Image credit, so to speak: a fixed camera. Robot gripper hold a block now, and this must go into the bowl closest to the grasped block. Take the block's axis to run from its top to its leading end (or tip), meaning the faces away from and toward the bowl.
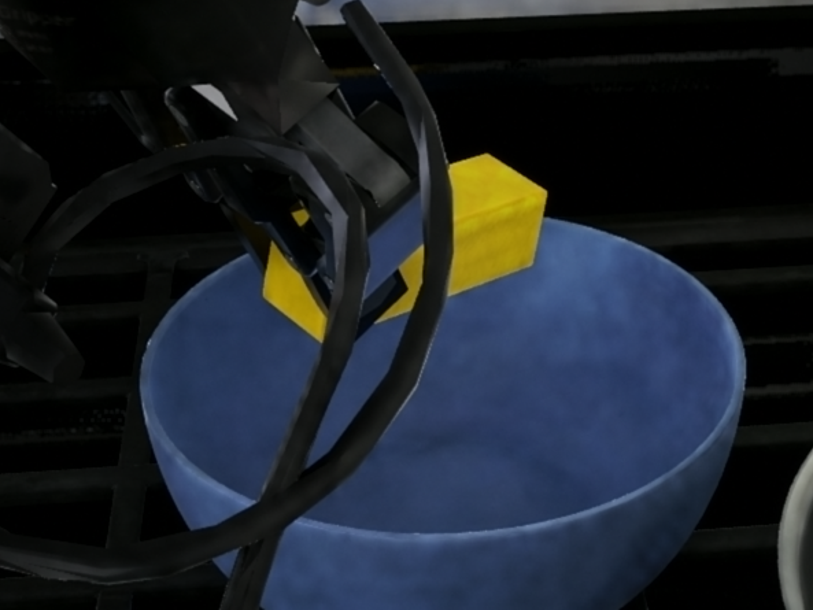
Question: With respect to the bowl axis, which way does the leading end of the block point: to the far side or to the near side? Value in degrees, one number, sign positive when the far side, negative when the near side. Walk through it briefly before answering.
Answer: If it were straight, the block would be seen about 59° from end-on
It's seen about 59° from end-on
Its top leans 59 - 59 = 0°
So: 0
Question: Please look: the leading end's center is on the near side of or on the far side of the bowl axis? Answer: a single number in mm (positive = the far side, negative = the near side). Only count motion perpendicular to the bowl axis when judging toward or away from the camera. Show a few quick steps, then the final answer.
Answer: Leading end at [402, 281], bowl at [445, 352]
Gap along the axis ≈ 18.4 mm
Pushed straight in, it lands at [404, 336]
Its miss has a component of 17.6 px to the far side
Scale that way ≈ 1.93 px/mm
Offset = 17.6 / 1.93 = 9.1 mm
So: 9.1
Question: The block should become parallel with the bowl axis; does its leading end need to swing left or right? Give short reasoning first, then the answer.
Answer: Leading end at [402, 281]
10 mm back along its center line: [407, 251]
If it were straight, that would be at [401, 250]
The difference has a component of 6.1 px right
At about 3.56 px/mm, that's 6.1 / 3.56 = 1.7 mm
Its top leans asin(1.7 / 10) = 10° that way, so its leading end points left
So: Right
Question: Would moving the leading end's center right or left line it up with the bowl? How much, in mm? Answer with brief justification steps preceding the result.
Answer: Leading end at [402, 281], bowl at [445, 352]
Gap along the axis ≈ 18.4 mm
Pushed straight in, it lands at [404, 336]
Its miss has a component of 40.5 px left
Scale that way ≈ 3.51 px/mm
Offset = 40.5 / 3.51 = 11.5 mm
So: Right, 11.5 mm
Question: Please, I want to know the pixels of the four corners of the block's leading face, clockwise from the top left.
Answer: [260, 297], [473, 225], [533, 266], [321, 345]
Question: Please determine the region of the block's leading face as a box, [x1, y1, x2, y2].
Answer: [260, 225, 533, 345]
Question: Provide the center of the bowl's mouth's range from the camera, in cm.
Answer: 52.2 cm
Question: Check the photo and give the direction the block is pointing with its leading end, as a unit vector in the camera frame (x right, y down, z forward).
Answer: [-0.18, 0.89, 0.42]
